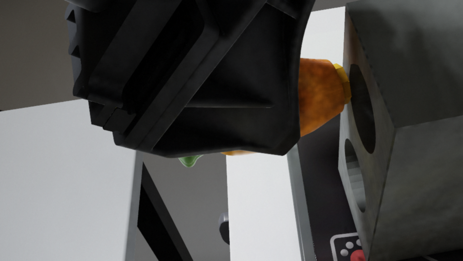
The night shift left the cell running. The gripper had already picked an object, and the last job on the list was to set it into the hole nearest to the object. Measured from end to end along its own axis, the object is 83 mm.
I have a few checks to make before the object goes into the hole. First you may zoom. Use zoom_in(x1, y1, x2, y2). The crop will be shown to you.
zoom_in(210, 0, 430, 220)
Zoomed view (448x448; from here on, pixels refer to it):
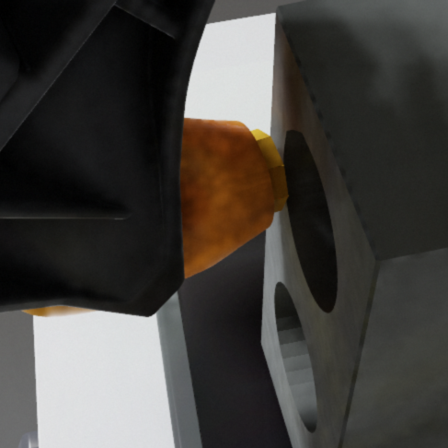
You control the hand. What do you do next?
Tilt the object's rear end 4 deg toward the top of the picture and 8 deg further from the camera, pivoting on its leading end. Shift the object 12.1 mm toward the bottom of the picture and 15.5 mm nearer to the camera. Then guide it straight in.
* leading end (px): (270, 169)
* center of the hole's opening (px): (308, 219)
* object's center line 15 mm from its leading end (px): (206, 187)
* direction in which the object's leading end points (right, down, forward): [0.96, -0.27, 0.09]
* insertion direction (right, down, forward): [0.98, -0.19, -0.05]
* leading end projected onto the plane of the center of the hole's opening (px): (282, 167)
